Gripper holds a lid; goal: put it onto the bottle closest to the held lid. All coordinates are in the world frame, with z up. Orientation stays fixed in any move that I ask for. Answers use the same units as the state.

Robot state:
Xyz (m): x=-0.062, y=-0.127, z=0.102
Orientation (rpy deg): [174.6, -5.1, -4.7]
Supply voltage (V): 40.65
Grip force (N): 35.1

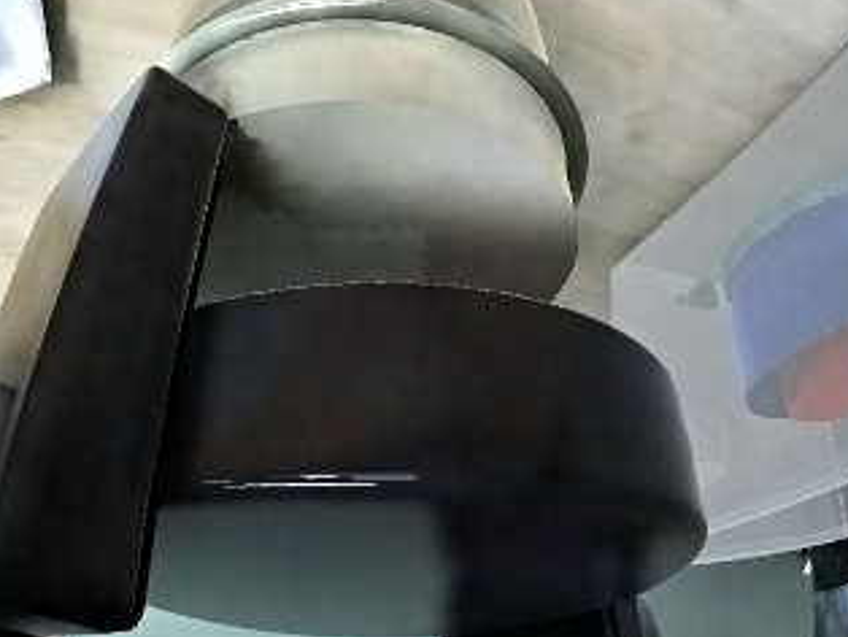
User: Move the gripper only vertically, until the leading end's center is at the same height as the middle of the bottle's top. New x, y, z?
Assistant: x=-0.062, y=-0.127, z=0.082

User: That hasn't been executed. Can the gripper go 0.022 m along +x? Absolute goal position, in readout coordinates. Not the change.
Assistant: x=-0.040, y=-0.127, z=0.102
